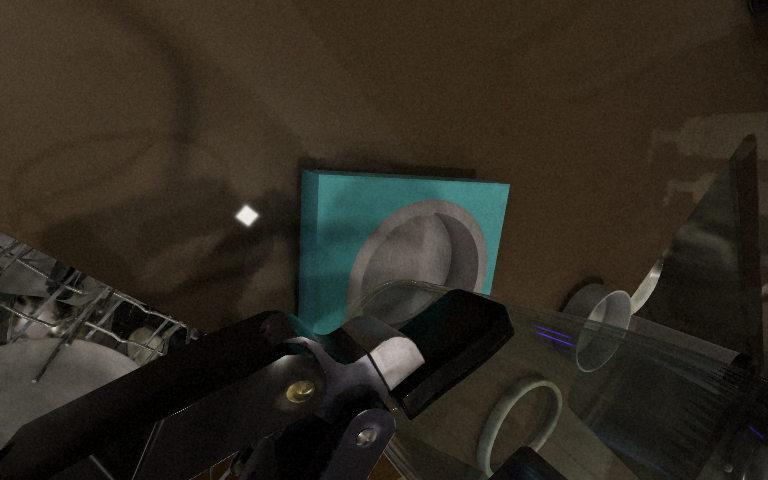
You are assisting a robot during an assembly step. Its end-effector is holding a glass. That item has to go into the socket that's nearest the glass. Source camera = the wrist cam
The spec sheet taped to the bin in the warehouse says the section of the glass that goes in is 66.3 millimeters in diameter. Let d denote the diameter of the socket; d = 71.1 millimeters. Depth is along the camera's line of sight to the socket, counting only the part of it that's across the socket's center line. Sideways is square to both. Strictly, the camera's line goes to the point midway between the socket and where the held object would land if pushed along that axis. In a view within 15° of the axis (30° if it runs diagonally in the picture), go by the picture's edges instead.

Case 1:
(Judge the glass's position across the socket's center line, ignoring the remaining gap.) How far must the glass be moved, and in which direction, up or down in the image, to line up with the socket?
33 mm up
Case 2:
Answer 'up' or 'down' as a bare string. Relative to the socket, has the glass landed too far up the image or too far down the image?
down
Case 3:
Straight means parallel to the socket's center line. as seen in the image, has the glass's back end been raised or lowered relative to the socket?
it's been raised.
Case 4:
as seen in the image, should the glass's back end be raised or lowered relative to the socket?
it should be lowered.
